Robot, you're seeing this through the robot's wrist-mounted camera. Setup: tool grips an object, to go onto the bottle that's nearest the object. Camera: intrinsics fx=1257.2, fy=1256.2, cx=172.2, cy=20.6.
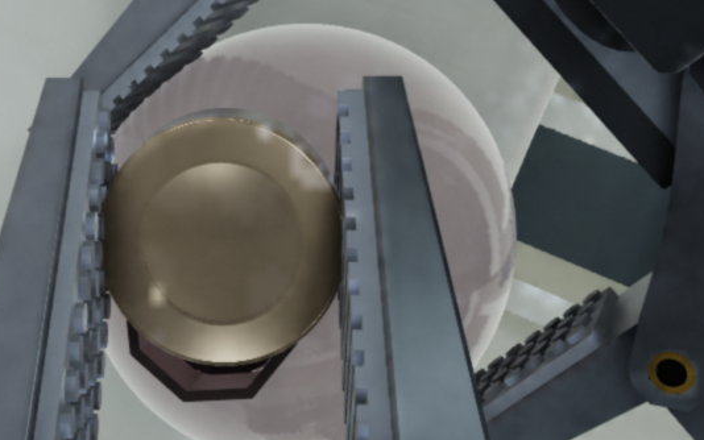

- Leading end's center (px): [226, 222]
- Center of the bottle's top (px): [208, 313]
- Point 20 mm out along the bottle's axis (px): [170, 347]
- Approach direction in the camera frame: [0.24, 0.03, 0.97]
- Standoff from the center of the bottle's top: 3 mm
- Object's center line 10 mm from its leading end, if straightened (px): [209, 232]
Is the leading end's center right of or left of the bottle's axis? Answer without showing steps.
Right
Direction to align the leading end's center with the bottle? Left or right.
Left
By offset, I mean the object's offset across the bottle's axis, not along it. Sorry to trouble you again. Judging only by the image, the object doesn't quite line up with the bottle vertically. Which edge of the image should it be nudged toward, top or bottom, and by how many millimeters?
Bottom, 12 mm
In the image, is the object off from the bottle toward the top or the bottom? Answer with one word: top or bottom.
top
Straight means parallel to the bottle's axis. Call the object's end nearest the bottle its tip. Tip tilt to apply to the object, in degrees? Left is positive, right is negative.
-9.3°
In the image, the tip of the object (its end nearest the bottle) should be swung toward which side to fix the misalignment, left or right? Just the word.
right
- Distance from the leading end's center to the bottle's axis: 13 mm
